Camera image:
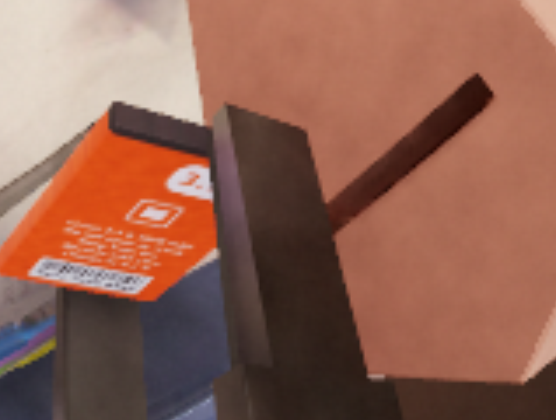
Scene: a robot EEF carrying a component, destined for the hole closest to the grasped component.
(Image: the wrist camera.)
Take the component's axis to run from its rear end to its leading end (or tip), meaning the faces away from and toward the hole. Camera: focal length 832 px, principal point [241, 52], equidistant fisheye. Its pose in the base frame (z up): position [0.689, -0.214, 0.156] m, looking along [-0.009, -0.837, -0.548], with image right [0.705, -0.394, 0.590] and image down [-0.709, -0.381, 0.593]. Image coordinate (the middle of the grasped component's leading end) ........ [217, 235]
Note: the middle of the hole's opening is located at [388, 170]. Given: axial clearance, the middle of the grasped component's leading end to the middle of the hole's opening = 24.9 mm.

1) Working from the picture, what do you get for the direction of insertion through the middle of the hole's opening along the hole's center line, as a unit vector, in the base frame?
[0.46, -0.89, 0.00]
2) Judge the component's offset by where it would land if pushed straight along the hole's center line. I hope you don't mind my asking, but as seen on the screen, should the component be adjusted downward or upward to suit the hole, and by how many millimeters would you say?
Upward, 5 mm
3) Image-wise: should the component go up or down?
Up
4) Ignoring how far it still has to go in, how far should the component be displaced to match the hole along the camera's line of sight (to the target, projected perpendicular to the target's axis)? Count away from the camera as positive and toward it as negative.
-23 mm
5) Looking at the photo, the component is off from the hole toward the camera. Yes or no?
No
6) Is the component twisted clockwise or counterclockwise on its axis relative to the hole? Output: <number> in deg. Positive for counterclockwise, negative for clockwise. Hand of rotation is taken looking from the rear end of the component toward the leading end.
-3.1
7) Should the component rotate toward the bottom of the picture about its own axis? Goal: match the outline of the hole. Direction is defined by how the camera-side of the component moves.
no
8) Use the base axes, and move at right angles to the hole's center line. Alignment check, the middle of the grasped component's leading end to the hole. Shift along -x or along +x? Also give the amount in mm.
+x, 19 mm
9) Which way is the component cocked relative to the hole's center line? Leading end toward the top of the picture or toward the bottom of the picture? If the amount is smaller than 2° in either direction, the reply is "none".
down
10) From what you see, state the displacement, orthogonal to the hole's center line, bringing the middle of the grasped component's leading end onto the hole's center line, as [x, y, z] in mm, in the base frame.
[19.4, 10.0, 10.1]
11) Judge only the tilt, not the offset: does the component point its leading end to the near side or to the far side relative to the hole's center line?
near side
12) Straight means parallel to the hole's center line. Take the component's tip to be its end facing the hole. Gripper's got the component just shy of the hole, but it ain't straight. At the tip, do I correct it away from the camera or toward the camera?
Away
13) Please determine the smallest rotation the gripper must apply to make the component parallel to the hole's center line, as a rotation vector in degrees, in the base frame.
[20, 10, 3]
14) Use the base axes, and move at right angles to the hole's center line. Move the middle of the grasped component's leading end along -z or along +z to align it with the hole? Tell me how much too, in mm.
+z, 10 mm
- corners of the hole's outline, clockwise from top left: [295, 229], [477, 70], [496, 98], [310, 254]
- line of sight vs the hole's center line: 32.8°
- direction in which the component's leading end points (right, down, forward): [0.83, 0.28, 0.49]
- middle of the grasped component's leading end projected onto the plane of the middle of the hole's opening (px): [300, 217]
